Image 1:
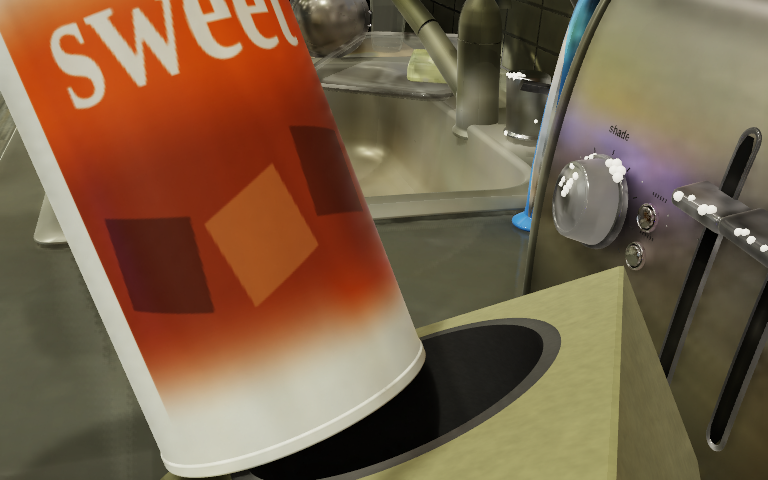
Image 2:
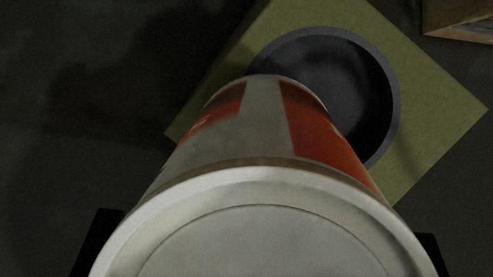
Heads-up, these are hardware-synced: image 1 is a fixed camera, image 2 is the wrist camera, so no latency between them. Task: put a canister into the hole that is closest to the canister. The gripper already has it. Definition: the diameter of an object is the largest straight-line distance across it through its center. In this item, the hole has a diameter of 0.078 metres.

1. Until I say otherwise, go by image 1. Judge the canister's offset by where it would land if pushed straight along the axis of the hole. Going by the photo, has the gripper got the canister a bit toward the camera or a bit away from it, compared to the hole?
A bit away from the camera, 24.8 mm.
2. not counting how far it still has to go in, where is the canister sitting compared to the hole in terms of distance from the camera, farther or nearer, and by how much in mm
farther, 24.8 mm
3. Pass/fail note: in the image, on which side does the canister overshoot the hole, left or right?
Left
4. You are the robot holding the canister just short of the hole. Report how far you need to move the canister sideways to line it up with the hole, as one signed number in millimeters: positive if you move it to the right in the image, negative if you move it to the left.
+23.7 mm
